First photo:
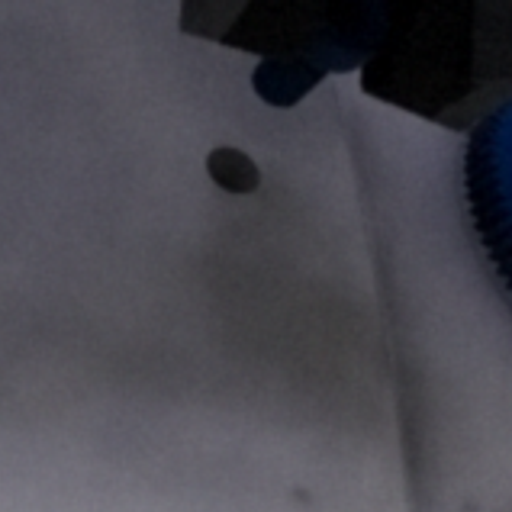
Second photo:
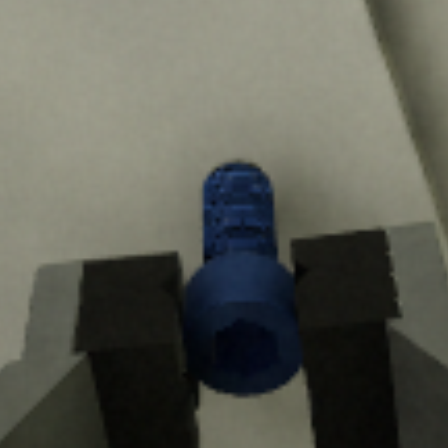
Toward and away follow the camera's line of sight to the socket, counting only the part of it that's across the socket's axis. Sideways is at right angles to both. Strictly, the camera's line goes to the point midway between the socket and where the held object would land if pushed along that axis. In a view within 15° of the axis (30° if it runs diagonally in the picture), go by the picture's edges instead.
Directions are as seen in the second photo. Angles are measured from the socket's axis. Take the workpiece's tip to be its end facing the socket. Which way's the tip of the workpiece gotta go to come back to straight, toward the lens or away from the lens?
Away
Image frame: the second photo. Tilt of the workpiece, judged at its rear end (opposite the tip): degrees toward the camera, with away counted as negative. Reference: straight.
-14°
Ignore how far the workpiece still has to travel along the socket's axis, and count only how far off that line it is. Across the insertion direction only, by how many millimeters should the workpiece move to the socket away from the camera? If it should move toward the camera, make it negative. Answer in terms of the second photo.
+7.0 mm
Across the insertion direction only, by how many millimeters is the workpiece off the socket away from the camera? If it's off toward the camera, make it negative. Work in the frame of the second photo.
-7.0 mm
